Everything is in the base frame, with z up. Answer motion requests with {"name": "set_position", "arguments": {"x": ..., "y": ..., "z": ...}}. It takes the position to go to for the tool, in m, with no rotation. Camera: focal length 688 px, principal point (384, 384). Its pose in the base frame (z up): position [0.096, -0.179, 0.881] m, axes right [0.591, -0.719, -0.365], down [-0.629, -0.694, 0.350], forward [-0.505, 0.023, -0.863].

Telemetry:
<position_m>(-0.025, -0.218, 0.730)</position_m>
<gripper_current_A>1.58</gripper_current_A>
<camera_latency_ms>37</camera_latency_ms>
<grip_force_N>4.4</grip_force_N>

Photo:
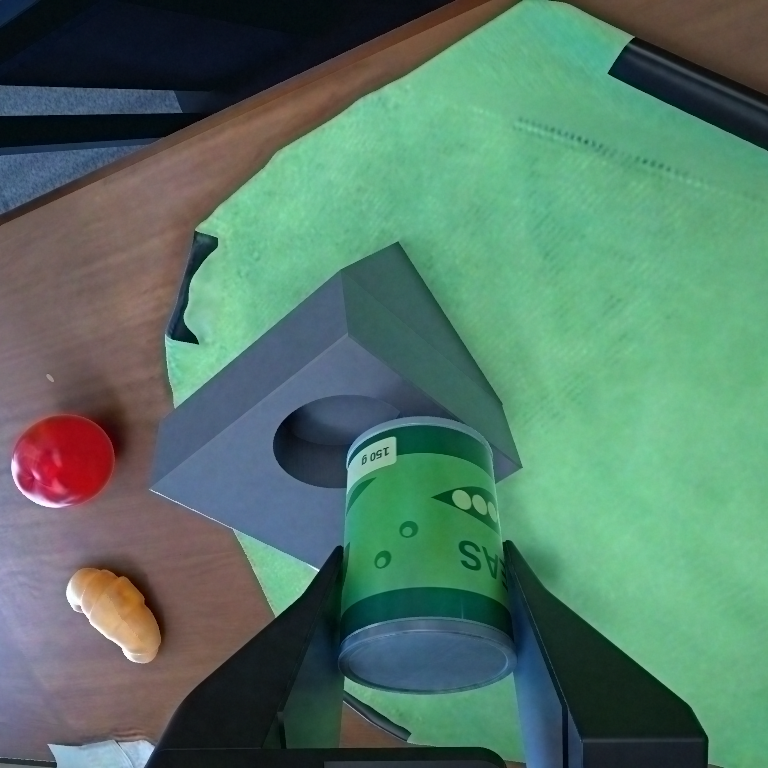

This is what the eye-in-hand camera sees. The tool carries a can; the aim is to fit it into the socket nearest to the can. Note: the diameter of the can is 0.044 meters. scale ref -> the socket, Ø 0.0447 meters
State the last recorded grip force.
4.4 N
